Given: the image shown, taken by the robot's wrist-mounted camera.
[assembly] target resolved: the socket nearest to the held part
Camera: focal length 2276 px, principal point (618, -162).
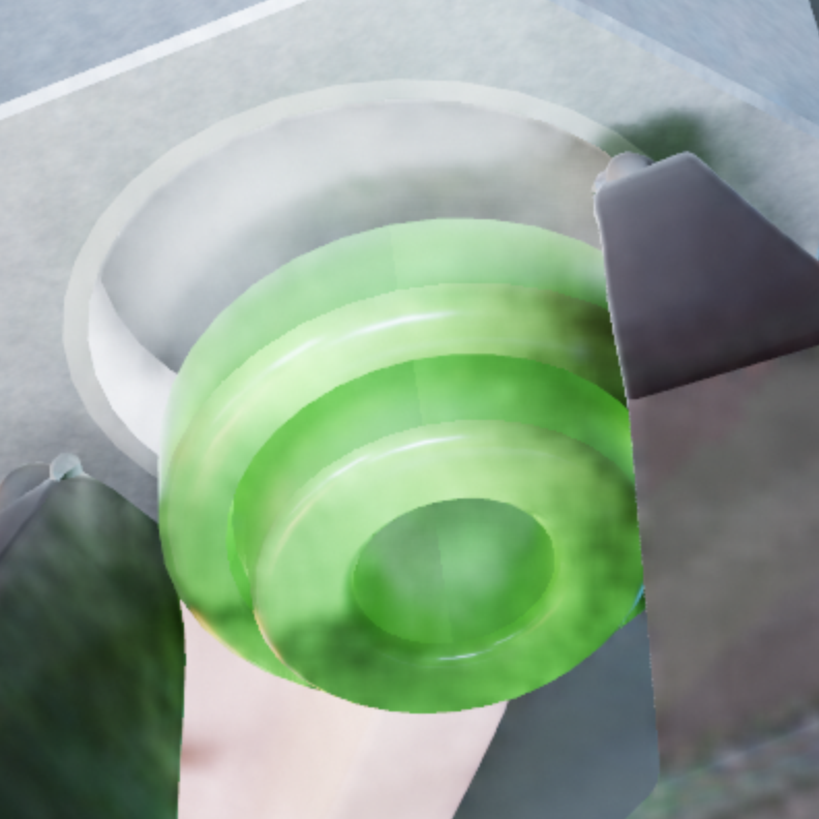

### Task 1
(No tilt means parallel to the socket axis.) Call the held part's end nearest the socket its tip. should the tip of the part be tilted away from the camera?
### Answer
no
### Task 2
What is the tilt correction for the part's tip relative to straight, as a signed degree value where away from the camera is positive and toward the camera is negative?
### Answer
-6°
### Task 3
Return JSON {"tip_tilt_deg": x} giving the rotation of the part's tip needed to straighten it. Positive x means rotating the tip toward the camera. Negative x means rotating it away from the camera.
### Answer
{"tip_tilt_deg": 6}
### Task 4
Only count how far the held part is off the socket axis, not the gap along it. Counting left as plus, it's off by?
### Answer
-2 mm
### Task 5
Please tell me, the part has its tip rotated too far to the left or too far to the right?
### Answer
Too far to the left.
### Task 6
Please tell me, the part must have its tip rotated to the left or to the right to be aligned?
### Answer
To the right.
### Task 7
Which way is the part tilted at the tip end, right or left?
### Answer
Left
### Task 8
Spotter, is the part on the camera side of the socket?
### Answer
No
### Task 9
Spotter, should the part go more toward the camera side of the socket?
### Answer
Yes
